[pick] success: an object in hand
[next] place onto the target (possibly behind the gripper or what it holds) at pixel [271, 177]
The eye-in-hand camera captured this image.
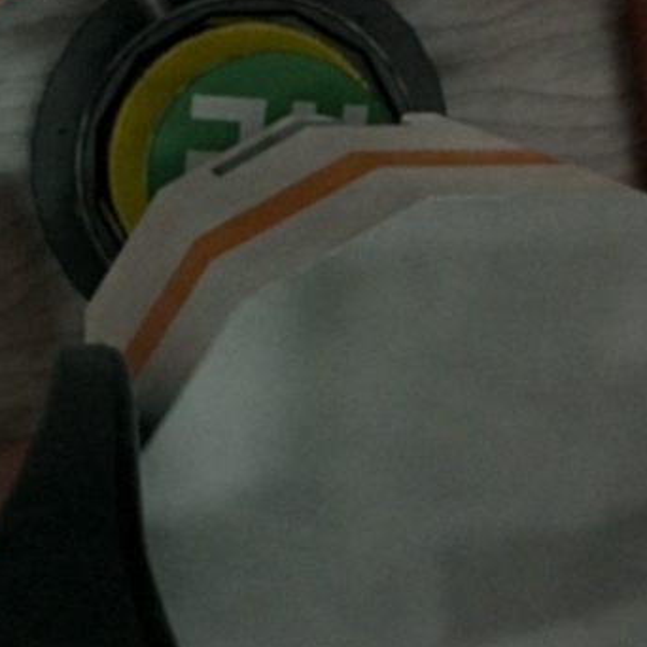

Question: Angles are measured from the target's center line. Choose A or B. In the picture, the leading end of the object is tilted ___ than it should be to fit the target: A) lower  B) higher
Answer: B

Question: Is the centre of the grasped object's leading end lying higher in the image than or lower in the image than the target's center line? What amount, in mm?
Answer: Lower, 22 mm

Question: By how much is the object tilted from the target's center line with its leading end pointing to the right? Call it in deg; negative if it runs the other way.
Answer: -4

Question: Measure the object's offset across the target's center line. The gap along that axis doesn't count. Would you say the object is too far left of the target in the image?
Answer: No

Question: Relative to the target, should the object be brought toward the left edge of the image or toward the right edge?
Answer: It should be brought toward the left edge.
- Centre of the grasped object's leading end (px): (340, 371)

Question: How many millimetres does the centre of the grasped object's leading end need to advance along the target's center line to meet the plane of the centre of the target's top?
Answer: Unclear from nearly end-on: about 17 to 35 mm. A side view would help.
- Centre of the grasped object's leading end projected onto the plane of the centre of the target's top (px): (310, 338)
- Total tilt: 7 degrees
